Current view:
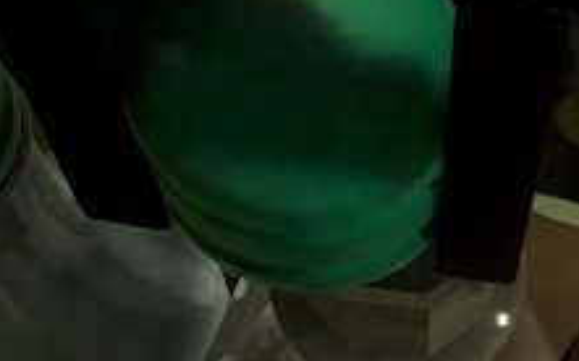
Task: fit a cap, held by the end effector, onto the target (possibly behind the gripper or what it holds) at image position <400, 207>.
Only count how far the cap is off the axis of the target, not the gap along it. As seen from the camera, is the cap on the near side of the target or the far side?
far
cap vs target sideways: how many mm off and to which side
6.8 mm, left
